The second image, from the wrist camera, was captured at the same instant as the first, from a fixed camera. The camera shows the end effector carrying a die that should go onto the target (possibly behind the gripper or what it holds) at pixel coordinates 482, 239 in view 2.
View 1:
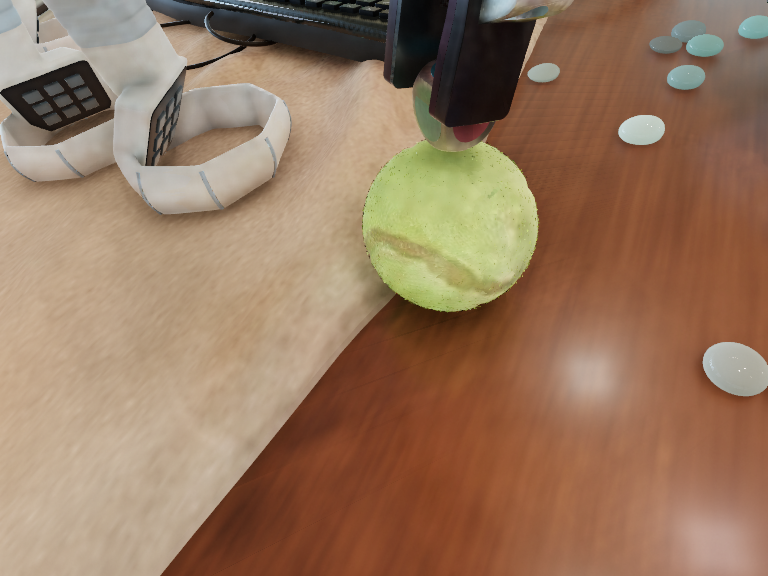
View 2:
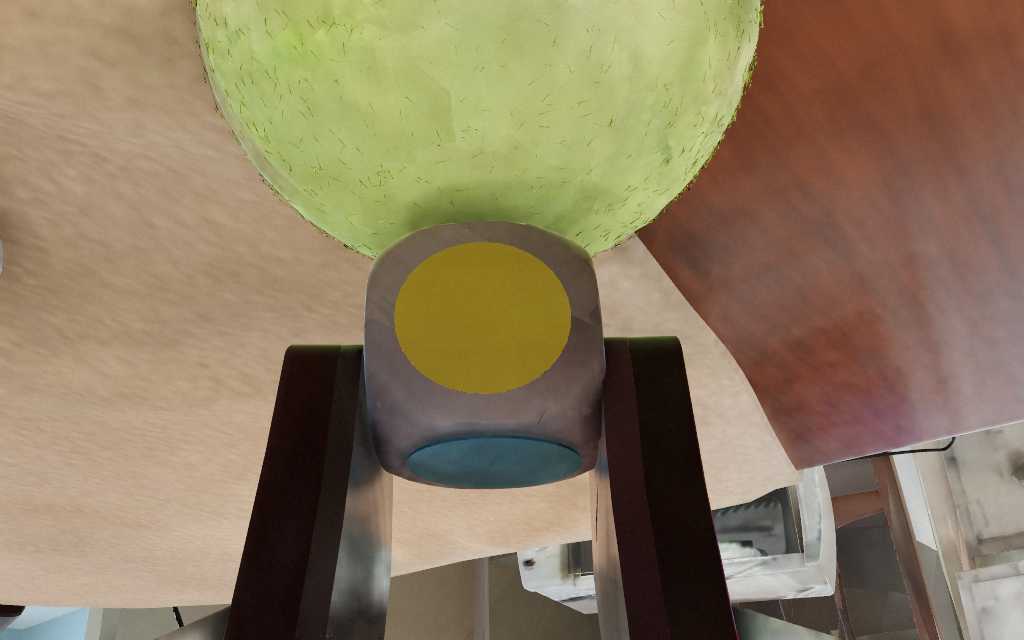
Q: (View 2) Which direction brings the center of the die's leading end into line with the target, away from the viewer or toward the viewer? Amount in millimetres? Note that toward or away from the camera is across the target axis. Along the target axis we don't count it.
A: Away, 4 mm

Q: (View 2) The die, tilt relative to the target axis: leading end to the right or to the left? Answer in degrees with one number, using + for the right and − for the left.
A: 0

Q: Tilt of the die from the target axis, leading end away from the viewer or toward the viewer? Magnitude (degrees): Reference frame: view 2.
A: Toward, 1°

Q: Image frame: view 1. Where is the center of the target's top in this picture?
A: (443, 153)

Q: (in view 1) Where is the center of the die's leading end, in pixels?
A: (453, 133)

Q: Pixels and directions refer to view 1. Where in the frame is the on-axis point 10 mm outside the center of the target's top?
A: (442, 125)

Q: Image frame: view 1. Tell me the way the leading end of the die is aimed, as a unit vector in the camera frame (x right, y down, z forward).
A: [0.15, 0.61, 0.78]

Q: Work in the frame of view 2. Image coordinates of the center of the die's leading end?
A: (484, 270)

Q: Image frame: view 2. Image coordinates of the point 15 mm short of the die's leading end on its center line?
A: (486, 416)

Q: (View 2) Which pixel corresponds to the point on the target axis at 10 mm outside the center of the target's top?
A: (483, 325)

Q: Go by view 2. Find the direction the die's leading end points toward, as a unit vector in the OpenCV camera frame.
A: [-0.03, -0.89, 0.45]

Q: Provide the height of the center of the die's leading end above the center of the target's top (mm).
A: 6 mm

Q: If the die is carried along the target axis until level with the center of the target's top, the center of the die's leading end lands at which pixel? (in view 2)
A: (483, 219)

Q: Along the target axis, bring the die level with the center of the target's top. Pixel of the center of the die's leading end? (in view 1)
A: (453, 149)

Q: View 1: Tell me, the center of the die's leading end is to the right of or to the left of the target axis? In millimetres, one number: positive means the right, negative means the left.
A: 3

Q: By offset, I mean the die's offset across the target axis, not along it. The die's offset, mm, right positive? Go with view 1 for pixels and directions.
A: 3 mm

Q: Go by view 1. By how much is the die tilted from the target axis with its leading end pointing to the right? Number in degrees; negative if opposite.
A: 1

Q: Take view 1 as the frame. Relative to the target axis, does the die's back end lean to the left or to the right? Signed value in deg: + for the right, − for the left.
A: -1
